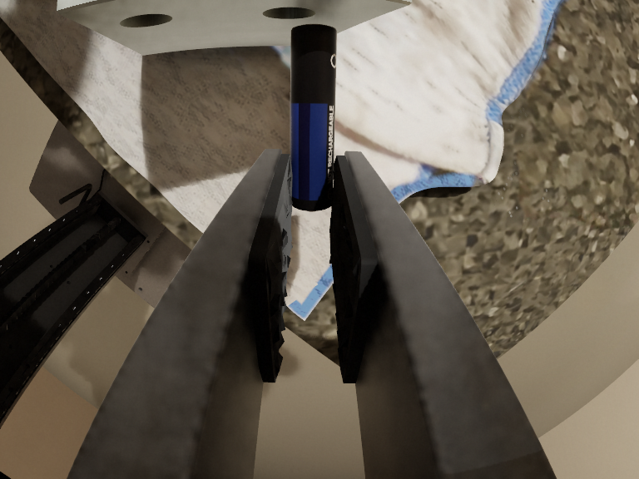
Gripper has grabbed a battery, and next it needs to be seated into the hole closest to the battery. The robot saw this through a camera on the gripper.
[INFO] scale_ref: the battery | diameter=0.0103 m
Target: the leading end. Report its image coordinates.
(314, 27)
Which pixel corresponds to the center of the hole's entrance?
(289, 13)
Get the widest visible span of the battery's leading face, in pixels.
46 px
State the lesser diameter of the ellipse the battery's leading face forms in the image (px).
9 px
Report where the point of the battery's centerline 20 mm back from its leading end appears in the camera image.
(312, 111)
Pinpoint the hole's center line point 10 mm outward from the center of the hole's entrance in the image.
(288, 56)
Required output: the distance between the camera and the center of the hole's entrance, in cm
7.7 cm
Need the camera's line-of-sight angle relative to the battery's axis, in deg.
78°
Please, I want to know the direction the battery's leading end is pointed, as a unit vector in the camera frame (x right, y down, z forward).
[0.02, -0.91, -0.42]
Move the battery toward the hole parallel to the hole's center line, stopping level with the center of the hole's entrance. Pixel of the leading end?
(314, 16)
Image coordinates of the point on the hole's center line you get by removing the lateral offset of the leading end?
(288, 24)
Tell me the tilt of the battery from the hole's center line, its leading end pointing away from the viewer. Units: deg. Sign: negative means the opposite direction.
1
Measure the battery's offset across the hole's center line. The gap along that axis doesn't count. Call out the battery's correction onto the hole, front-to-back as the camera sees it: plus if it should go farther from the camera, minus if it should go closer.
-3 mm
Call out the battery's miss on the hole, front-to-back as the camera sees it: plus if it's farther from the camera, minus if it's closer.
+3 mm
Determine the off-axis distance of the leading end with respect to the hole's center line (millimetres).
6 mm
